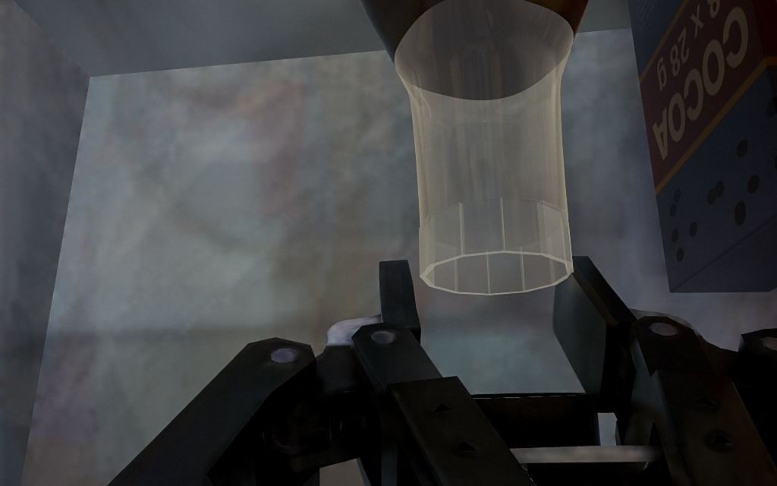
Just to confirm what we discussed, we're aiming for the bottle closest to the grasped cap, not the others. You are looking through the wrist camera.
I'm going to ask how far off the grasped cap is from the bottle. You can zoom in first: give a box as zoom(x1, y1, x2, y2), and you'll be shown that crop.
zoom(340, 176, 650, 486)
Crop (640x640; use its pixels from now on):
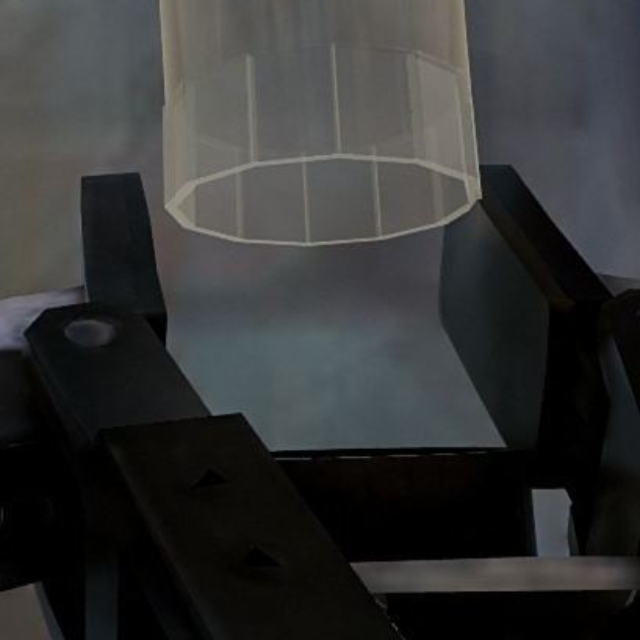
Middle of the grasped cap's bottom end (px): (330, 451)
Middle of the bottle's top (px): (321, 205)
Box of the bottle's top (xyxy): [165, 155, 482, 245]
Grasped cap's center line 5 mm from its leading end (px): (333, 499)
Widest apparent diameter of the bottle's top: 317 px
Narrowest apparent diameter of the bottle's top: 88 px
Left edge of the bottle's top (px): (165, 212)
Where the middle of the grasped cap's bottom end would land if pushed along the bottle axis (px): (317, 211)
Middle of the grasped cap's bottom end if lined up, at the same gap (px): (335, 449)
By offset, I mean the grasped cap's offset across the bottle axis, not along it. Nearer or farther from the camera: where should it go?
nearer
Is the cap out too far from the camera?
Yes
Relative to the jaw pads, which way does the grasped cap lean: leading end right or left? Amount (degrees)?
0°
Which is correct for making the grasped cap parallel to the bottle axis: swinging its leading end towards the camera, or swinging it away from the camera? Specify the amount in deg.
8° away
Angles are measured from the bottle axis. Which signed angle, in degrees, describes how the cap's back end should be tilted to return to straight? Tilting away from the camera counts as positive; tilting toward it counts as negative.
-8°
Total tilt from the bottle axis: 8°
